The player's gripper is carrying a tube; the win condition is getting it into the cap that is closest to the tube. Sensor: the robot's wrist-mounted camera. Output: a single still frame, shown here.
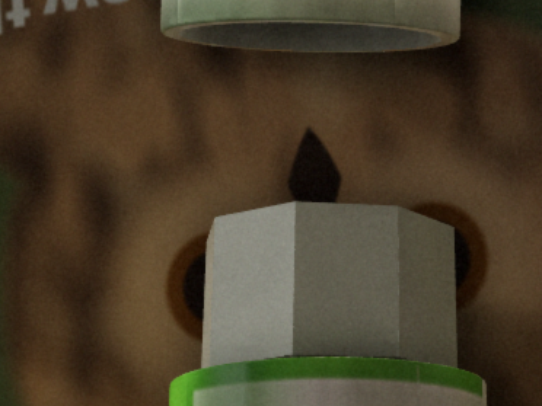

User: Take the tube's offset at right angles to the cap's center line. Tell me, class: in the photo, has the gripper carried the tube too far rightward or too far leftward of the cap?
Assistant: It has carried it too far rightward.
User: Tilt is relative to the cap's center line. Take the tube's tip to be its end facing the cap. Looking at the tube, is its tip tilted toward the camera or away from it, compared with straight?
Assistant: away
